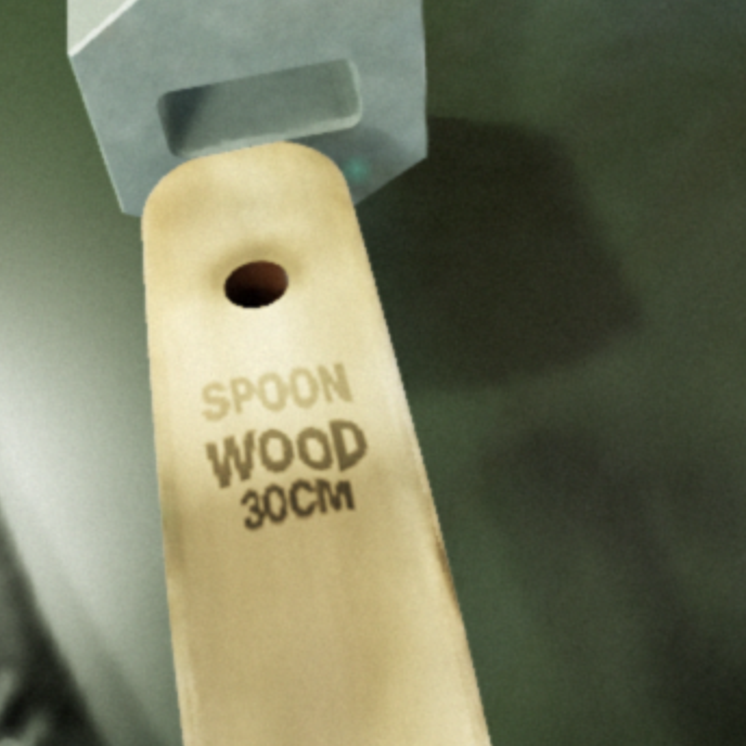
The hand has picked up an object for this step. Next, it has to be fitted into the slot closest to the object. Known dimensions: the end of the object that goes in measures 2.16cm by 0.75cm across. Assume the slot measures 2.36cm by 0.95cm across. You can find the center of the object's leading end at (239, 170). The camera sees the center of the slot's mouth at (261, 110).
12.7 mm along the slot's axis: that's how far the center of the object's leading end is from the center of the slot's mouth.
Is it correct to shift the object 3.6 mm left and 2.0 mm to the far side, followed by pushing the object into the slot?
No. That move goes the wrong way. Move the object 3.6 mm right and 2.0 mm to the far side. Then slide it straight in.
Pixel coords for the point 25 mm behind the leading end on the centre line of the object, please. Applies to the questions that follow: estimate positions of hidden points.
(268, 337)
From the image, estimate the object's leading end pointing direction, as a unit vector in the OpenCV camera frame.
[-0.15, -0.79, 0.59]
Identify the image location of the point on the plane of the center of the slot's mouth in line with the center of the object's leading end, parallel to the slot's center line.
(228, 100)
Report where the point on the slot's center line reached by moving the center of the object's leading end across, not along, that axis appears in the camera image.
(274, 179)
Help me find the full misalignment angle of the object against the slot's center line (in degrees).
1
